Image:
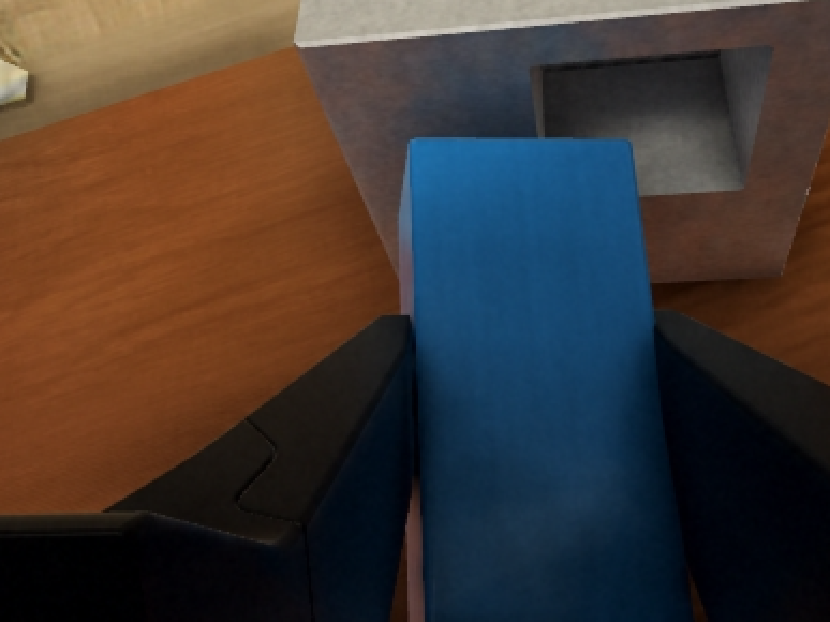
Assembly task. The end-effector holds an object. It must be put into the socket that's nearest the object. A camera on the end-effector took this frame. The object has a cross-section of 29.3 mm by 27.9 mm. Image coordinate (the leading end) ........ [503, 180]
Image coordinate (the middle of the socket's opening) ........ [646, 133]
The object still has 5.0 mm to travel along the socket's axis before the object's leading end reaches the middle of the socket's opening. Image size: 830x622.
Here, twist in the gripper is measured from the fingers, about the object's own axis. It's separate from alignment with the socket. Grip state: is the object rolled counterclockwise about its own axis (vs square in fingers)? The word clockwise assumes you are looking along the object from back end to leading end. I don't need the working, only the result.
no
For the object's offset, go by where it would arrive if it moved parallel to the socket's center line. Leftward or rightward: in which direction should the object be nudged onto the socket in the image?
Rightward
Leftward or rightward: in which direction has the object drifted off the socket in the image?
Leftward
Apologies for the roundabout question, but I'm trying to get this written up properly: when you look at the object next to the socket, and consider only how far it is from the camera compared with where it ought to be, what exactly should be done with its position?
Move it closer to the camera
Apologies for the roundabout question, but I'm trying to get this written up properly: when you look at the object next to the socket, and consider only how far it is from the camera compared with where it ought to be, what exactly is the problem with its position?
It's too far from the camera
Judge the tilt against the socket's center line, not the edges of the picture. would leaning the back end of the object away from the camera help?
no
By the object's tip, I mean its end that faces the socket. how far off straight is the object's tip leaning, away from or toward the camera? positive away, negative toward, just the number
-13°
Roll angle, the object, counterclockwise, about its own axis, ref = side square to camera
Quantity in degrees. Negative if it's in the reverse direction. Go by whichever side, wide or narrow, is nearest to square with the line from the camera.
-11
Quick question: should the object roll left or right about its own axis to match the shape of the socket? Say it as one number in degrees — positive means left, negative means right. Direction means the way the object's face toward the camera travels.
15
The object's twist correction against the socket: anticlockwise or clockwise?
The twist correction is anticlockwise.
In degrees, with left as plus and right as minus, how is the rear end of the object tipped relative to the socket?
-2°
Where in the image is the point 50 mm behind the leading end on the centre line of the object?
[531, 570]
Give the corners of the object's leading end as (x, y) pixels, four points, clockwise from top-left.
[408, 135], [632, 135], [576, 216], [397, 217]
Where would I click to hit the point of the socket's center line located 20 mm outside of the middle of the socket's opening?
[661, 260]
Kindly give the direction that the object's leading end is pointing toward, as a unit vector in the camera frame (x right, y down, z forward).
[-0.05, -0.94, 0.35]
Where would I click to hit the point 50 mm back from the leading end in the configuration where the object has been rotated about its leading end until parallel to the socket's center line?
[504, 563]
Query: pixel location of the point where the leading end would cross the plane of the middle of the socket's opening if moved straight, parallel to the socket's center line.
[503, 151]
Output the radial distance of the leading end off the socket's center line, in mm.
19.9 mm
